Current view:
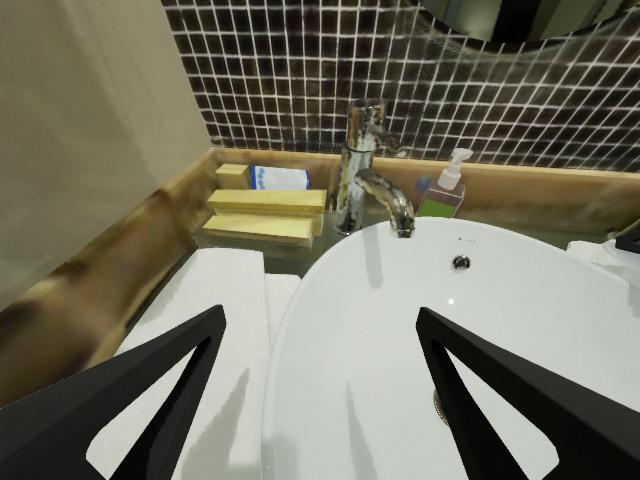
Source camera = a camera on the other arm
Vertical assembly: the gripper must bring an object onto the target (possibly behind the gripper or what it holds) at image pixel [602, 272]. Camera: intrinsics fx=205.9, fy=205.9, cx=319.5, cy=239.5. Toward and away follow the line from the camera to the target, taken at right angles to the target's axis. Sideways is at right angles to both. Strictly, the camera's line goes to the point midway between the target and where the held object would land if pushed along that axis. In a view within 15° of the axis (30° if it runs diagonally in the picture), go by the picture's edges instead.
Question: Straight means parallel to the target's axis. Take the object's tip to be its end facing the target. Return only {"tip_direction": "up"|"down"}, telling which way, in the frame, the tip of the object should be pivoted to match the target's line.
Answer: {"tip_direction": "down"}
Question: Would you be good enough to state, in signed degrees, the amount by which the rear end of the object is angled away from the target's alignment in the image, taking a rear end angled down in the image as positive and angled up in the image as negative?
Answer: +7°
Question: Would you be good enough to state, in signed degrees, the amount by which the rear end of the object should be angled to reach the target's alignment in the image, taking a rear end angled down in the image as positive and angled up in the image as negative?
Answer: -7°
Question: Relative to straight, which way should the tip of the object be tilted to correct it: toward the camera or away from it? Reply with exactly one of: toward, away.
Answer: away
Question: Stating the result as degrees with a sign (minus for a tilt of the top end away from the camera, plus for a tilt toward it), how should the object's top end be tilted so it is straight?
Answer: +14°
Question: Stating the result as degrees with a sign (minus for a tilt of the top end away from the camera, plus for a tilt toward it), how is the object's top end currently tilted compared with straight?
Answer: -14°
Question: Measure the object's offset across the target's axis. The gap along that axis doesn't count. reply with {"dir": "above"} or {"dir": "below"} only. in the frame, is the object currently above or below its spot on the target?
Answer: {"dir": "above"}
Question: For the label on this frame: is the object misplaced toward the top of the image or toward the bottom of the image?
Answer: Top
